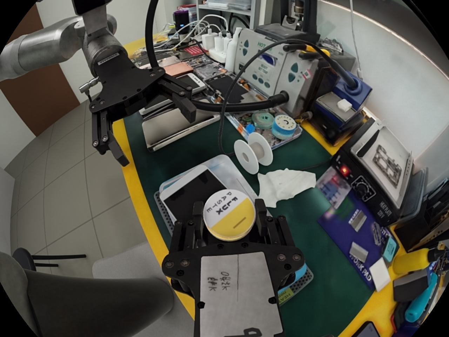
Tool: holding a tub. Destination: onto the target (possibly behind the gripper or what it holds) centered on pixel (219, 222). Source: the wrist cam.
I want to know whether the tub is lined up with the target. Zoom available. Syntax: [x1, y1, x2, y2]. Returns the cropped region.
[120, 117, 340, 337]
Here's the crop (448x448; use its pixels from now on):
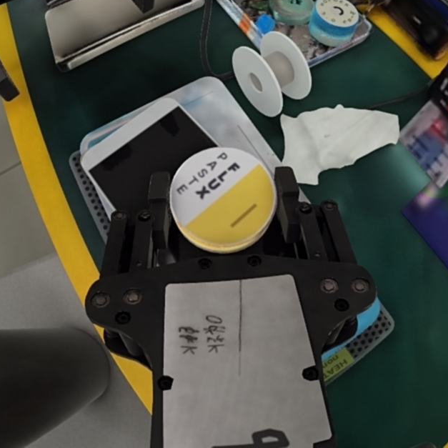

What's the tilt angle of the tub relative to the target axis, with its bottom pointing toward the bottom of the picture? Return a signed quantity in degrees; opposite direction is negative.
2

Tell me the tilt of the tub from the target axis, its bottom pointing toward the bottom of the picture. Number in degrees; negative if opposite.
2

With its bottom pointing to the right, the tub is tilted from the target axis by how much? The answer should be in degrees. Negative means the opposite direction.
1

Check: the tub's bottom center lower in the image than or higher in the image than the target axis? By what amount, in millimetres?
Higher, 5 mm
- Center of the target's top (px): (201, 215)
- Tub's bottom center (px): (222, 205)
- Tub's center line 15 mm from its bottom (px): (223, 195)
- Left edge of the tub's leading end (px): (173, 204)
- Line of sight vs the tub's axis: 18 degrees
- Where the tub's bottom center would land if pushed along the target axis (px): (222, 207)
